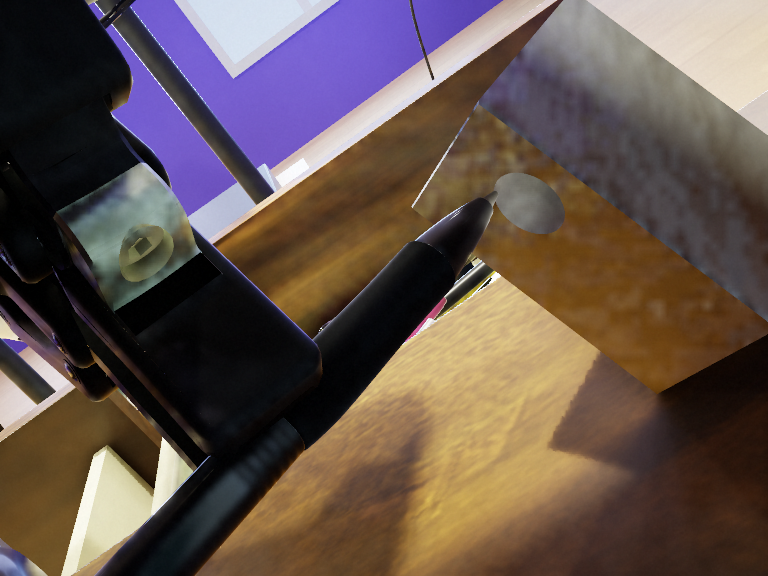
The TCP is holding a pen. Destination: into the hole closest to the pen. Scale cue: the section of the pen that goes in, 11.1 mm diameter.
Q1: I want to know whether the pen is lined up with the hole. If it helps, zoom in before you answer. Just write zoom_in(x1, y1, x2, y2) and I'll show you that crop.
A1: zoom_in(310, 10, 610, 310)
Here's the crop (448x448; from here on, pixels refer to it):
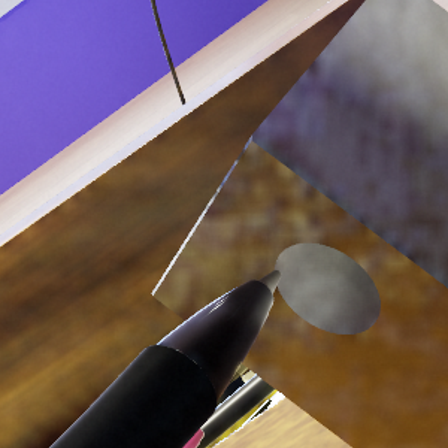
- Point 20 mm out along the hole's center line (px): (248, 398)
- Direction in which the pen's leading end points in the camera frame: [0.60, -0.64, 0.48]
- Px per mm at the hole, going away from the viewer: 5.4
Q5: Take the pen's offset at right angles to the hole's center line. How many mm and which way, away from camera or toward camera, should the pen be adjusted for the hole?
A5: 2.0 mm toward the camera.
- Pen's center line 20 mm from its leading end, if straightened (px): (198, 379)
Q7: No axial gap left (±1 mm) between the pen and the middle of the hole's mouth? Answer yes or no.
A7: Yes
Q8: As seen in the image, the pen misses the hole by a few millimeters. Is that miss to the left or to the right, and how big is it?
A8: To the left, 6.1 mm
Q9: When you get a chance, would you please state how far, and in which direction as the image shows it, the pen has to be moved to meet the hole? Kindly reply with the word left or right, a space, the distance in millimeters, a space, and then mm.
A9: right 6.1 mm
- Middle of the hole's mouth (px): (326, 289)
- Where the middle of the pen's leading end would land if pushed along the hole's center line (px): (280, 269)
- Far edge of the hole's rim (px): (303, 319)
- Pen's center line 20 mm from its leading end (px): (186, 372)
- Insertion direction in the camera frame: [0.54, -0.68, 0.50]
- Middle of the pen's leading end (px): (278, 272)
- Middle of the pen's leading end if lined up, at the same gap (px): (324, 292)
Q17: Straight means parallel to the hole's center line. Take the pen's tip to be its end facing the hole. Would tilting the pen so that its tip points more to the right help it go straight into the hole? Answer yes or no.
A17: no
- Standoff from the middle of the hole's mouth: 0.6 mm
